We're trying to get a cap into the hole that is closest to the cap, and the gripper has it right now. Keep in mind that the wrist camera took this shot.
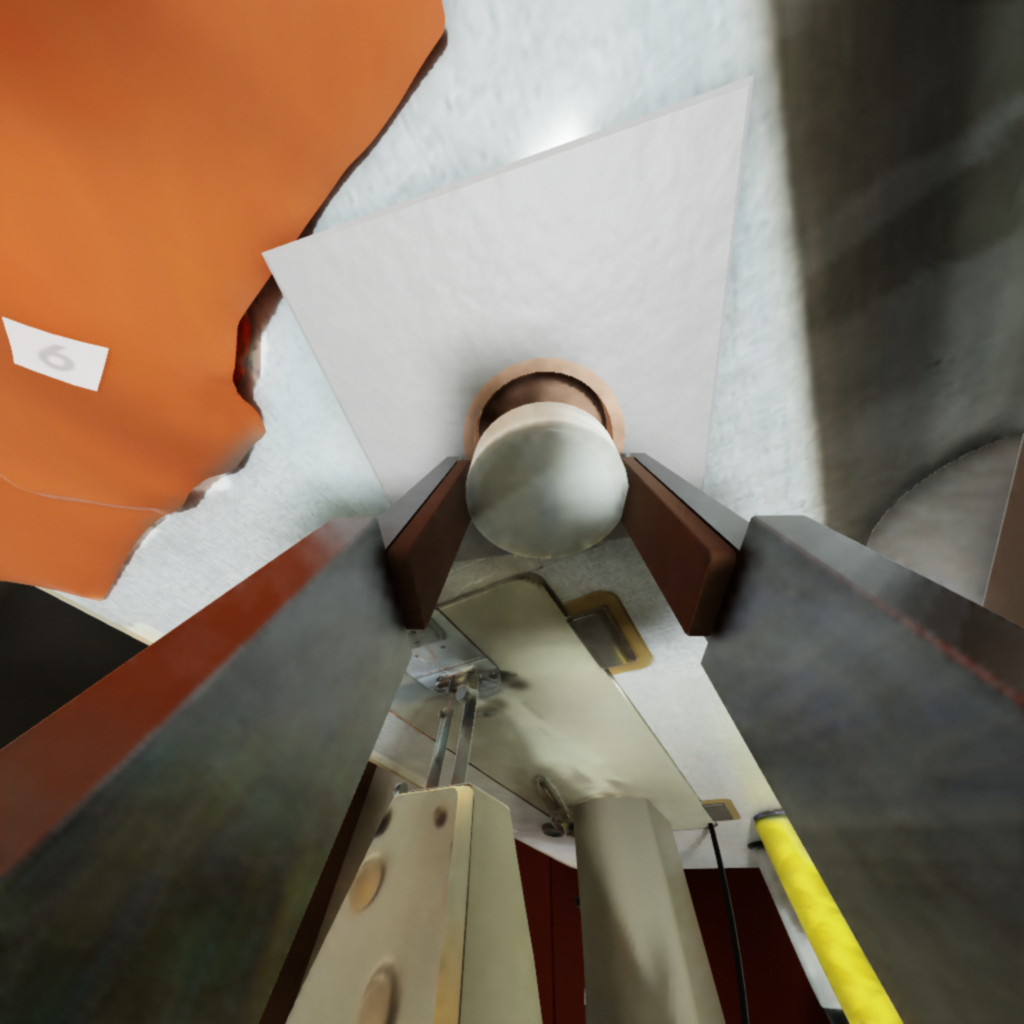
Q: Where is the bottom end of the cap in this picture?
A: (543, 471)

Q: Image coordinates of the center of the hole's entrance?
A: (542, 446)

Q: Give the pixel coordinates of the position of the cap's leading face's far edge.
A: (547, 524)

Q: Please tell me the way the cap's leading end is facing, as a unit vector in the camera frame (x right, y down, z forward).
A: [0.04, -0.62, 0.78]

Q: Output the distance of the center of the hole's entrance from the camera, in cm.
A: 9.7 cm

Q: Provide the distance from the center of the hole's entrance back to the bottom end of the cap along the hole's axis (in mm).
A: 9.2

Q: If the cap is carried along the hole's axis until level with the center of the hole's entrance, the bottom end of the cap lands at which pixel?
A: (542, 459)

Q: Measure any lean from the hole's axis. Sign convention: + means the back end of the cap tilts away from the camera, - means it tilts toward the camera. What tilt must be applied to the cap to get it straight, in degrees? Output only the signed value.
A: -6

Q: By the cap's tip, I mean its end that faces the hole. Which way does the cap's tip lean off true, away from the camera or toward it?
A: Toward

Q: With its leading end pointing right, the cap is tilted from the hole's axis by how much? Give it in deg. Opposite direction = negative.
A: 0

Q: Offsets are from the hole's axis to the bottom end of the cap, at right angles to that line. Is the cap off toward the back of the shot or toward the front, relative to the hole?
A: Toward the back

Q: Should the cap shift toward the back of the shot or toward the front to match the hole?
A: Toward the front

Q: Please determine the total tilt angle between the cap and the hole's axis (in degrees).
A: 6
